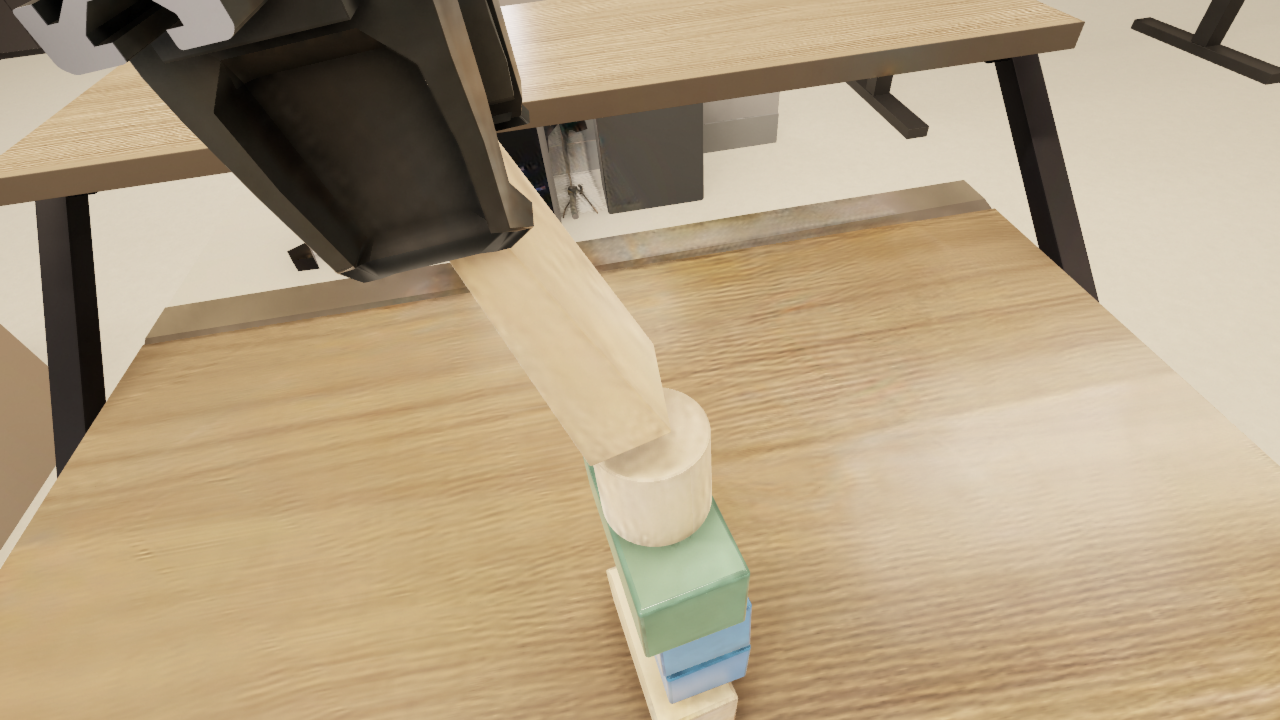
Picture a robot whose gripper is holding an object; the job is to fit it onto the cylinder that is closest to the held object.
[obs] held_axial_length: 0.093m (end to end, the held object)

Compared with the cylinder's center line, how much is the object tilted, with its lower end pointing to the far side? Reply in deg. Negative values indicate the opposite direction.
1
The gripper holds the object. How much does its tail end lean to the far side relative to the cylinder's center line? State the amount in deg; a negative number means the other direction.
-1
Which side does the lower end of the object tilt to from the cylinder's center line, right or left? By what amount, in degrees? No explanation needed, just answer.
right, 19°
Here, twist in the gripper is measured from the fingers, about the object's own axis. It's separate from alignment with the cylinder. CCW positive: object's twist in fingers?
-3°
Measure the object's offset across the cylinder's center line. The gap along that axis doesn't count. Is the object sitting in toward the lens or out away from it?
out
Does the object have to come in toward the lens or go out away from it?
in
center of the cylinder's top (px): [648, 429]
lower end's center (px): [622, 406]
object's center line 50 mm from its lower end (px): [506, 250]
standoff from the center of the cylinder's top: 7.3 mm
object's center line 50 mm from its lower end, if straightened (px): [593, 222]
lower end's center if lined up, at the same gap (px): [646, 409]
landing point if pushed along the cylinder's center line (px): [625, 425]
